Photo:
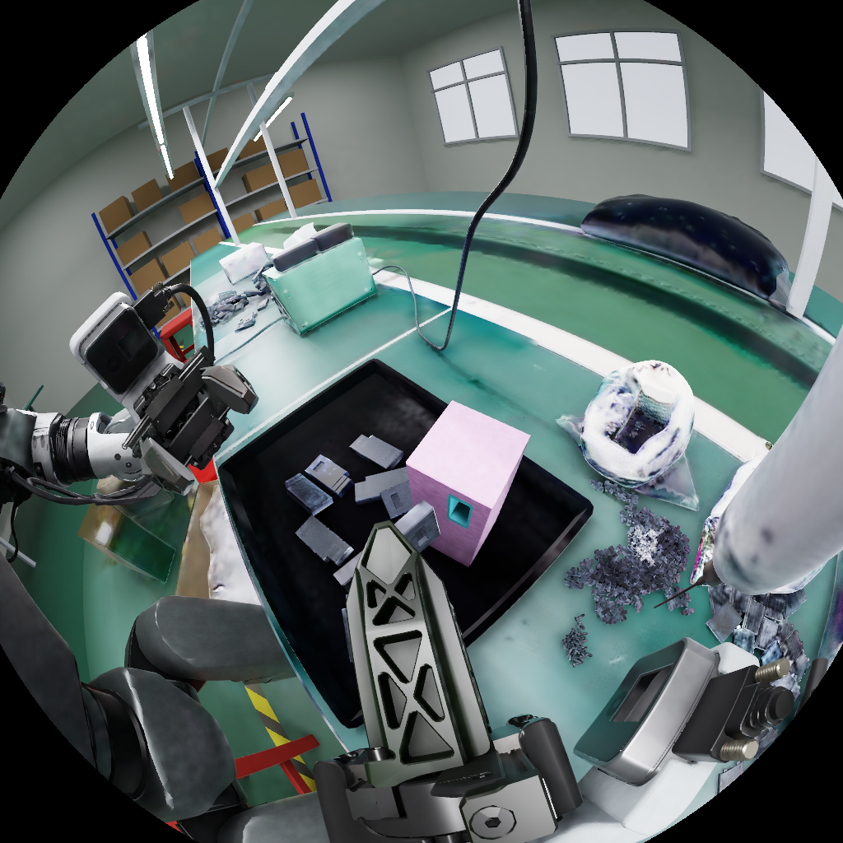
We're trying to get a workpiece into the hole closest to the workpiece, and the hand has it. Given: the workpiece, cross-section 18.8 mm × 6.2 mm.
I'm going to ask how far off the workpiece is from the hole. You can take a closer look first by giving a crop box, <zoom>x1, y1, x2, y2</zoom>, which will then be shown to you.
<zoom>290, 430, 530, 670</zoom>
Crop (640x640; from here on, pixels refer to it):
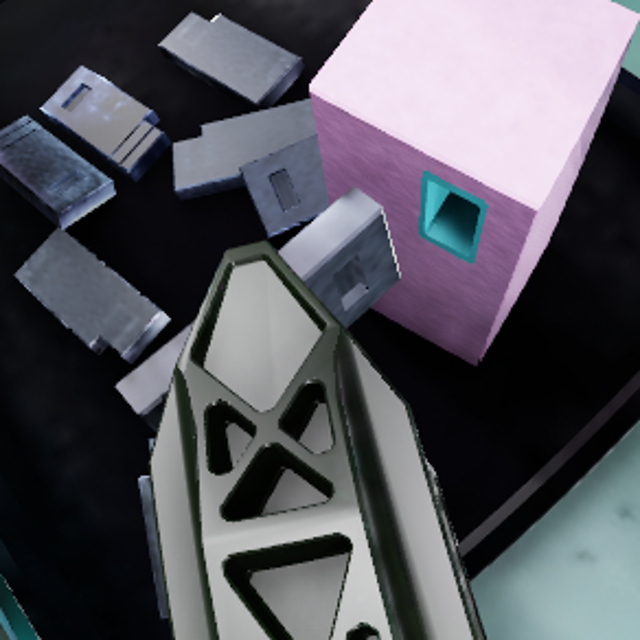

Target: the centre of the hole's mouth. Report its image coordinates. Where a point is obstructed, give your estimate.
[450, 221]

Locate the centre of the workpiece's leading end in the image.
[378, 233]

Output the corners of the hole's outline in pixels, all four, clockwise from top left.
[428, 179], [480, 207], [469, 257], [424, 233]

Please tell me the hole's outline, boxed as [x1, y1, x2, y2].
[424, 179, 480, 257]

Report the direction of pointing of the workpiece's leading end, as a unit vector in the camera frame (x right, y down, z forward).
[0.72, -0.54, 0.45]

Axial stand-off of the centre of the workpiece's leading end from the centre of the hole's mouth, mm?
7.4 mm

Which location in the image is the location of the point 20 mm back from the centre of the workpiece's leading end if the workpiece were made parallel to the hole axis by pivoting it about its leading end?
[300, 348]

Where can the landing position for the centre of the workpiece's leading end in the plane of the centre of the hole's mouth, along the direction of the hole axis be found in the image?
[405, 193]

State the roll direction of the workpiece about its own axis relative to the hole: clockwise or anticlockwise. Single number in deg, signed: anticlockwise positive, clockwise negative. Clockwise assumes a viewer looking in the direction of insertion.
+14

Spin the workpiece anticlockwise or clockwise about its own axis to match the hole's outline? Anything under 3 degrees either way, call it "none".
Clockwise

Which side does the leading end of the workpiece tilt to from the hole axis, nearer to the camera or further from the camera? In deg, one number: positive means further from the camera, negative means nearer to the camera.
+1

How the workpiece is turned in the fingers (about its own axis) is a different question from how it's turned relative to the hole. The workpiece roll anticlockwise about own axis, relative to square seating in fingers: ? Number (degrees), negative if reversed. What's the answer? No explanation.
+3

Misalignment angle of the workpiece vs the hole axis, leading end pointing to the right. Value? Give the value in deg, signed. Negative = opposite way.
+14

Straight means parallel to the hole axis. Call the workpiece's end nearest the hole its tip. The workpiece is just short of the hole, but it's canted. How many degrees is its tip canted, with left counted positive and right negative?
-14°

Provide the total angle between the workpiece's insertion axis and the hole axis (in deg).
14 degrees
